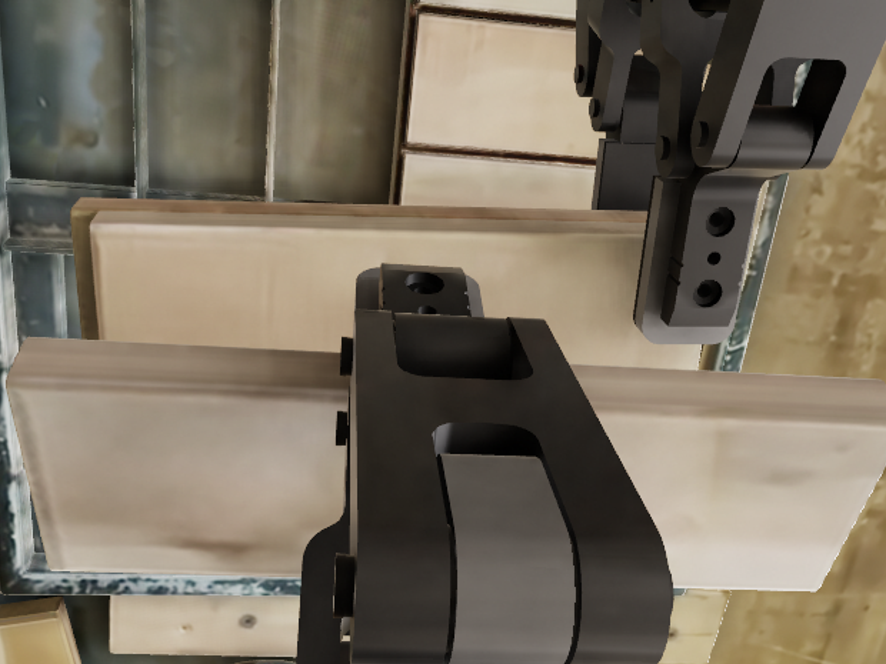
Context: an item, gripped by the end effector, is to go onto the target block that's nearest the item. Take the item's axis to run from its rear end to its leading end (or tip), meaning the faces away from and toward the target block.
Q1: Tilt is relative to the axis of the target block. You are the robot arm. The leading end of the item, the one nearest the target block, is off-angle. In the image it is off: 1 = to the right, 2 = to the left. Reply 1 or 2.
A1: 1

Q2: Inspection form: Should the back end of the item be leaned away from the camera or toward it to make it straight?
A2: The back end should be leaned 14° toward the camera.

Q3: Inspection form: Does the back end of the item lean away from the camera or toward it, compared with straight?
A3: The back end leans 14° away from the camera.

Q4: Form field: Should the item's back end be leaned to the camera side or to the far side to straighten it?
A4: The back end should be leaned 14° to the camera side.

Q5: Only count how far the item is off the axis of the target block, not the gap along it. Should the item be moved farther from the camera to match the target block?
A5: No

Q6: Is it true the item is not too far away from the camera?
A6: No

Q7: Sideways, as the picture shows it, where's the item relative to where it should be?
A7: Too far right

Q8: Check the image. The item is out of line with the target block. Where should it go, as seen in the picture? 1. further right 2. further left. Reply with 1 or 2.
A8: 2

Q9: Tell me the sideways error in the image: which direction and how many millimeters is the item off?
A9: Right, 1 mm
